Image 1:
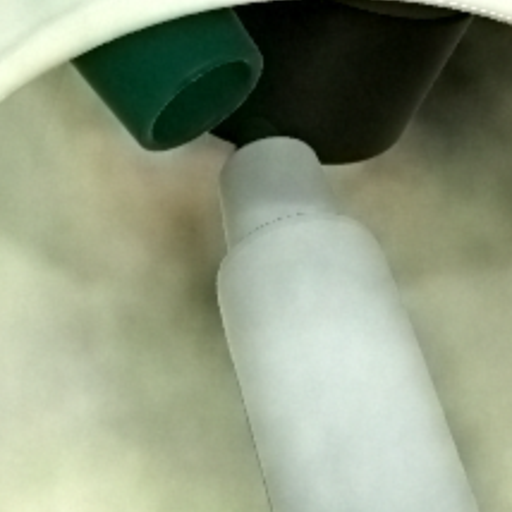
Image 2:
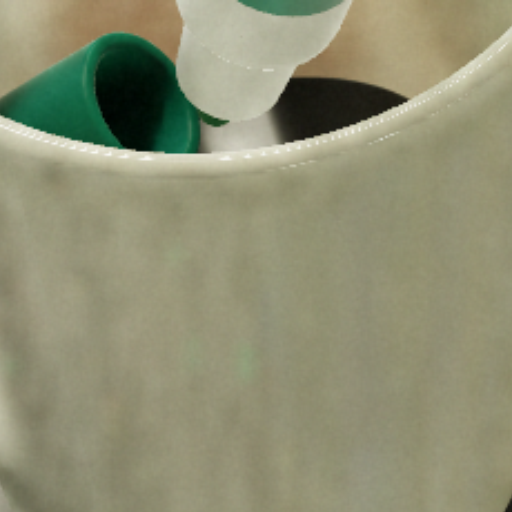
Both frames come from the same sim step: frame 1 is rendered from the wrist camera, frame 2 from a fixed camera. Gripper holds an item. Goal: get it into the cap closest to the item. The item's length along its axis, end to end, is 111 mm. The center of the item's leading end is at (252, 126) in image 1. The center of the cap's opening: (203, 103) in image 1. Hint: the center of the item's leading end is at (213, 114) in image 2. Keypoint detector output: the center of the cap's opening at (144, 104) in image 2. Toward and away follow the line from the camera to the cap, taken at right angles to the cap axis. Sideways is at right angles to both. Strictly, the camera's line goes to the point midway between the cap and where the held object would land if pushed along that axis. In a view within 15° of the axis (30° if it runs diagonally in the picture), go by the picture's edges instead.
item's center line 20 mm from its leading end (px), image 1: (294, 260)
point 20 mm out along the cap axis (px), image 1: (304, 248)
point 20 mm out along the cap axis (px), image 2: (270, 21)
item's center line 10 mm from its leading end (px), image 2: (234, 61)
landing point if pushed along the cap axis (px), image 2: (192, 128)
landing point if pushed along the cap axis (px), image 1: (236, 102)
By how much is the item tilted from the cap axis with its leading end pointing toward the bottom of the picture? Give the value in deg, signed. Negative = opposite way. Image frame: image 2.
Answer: 20
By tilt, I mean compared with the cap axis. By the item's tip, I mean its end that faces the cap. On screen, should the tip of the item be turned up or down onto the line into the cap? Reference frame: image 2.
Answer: up
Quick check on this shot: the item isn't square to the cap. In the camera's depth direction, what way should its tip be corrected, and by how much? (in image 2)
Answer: Toward the camera, 20°
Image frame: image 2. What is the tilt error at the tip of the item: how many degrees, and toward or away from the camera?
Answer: 20° away from the camera
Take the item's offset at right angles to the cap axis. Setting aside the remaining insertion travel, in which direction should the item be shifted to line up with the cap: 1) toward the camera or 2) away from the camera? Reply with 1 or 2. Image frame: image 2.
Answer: 1
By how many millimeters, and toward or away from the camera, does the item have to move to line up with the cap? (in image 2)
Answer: 4.3 mm toward the camera.
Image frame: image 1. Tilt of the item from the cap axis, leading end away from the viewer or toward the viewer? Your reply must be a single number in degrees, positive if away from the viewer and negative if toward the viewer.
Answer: 25
